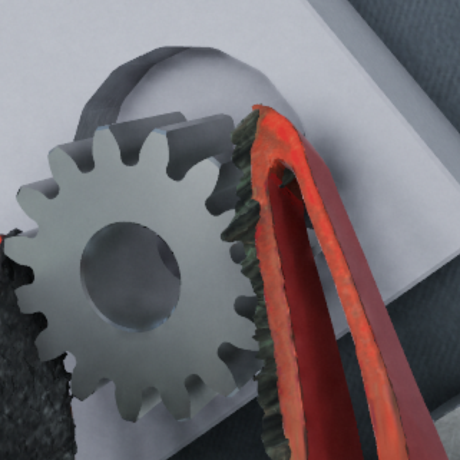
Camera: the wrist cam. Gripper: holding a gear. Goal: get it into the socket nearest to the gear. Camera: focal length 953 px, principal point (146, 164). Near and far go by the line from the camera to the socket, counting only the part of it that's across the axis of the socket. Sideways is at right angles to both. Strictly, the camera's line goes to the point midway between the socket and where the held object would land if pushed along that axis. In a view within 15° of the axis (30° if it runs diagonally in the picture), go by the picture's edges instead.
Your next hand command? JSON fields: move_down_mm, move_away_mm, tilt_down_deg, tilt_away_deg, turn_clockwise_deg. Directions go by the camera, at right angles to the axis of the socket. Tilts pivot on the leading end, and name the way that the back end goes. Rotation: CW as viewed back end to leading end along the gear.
{"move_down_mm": -10.2, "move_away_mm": 2.1, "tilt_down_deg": -1, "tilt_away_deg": 0, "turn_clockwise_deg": 0}
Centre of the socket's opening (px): (184, 180)
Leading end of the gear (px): (199, 240)
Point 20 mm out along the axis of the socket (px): (131, 198)
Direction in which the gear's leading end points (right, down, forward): [0.44, -0.13, 0.89]
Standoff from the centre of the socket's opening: 8 mm
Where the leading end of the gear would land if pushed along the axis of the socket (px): (218, 231)
